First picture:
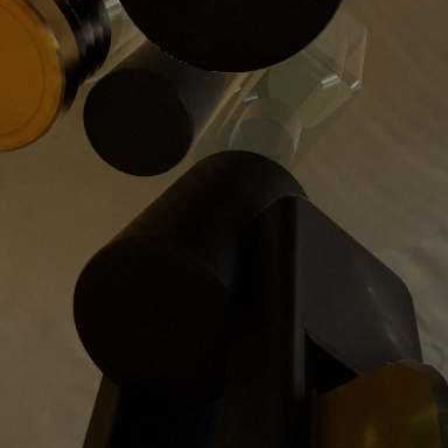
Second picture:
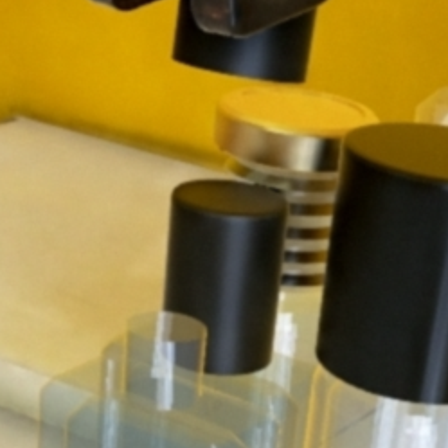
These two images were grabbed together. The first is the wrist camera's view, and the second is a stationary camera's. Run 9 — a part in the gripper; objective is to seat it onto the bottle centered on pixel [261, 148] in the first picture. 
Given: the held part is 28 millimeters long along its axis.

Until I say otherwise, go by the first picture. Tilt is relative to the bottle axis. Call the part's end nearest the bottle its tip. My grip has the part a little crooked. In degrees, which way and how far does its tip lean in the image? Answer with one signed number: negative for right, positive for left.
-8°
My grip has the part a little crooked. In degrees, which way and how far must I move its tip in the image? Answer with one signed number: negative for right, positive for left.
8°
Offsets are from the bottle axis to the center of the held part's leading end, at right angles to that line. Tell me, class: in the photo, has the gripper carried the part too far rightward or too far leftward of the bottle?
It has carried it too far rightward.
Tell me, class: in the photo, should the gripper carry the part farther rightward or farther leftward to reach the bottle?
It should carry it farther leftward.
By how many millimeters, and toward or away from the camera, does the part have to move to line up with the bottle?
8.2 mm away from the camera.
